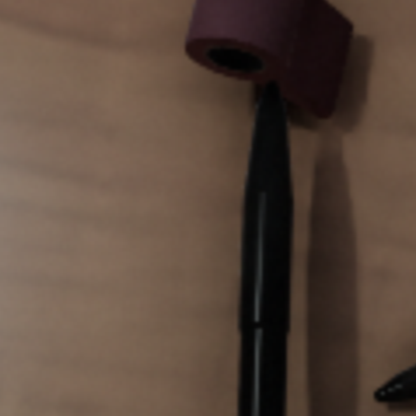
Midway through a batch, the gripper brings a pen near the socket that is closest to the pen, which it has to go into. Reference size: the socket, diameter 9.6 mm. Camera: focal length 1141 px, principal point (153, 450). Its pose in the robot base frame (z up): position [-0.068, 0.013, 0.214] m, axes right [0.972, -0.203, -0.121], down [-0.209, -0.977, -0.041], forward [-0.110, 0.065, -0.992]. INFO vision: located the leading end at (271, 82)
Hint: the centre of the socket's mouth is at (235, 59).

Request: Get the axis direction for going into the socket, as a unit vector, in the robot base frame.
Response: [0.43, 0.90, 0.00]
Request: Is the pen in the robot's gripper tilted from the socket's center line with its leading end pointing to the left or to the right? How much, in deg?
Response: left, 11°
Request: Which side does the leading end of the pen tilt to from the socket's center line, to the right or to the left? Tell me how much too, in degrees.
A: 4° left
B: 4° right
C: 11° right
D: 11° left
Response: D
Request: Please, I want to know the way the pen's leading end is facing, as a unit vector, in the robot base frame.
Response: [0.23, 0.97, -0.07]
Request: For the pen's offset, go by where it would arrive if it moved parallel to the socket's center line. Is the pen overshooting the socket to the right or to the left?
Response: right
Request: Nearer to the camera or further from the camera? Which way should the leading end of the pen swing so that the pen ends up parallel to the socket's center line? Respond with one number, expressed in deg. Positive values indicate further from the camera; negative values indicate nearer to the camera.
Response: -5
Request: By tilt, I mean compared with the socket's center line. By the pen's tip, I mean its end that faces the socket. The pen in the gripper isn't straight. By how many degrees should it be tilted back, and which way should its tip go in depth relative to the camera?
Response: 5°, tip toward the camera
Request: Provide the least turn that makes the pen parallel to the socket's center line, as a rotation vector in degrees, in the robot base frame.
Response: [4, -2, -12]
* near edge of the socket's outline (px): (237, 49)
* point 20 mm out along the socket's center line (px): (206, 178)
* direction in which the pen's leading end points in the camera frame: [0.03, -0.99, 0.11]
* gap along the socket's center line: 2 mm
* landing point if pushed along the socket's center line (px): (274, 70)
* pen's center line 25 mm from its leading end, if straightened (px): (236, 231)
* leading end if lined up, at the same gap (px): (232, 72)
